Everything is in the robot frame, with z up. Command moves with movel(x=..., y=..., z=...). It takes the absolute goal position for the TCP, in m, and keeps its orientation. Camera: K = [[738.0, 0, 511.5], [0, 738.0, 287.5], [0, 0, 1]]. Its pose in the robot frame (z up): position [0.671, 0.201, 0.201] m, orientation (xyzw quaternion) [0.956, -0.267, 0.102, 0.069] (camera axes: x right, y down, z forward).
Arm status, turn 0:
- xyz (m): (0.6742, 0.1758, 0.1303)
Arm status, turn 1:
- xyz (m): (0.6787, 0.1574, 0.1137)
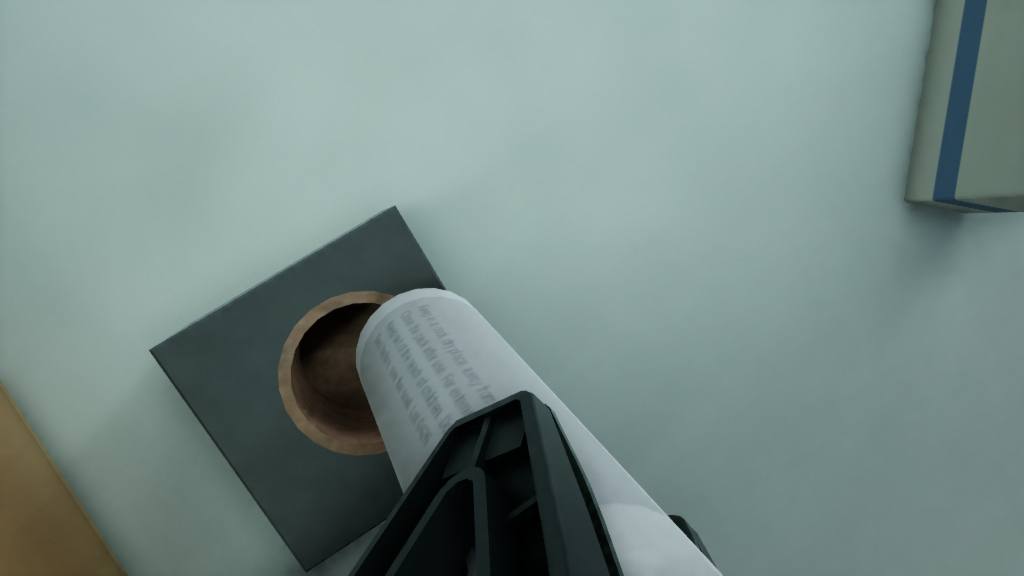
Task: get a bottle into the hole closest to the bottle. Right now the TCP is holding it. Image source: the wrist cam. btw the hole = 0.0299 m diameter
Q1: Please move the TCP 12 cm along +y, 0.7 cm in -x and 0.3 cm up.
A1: movel(x=0.6717, y=0.2774, z=0.1167)
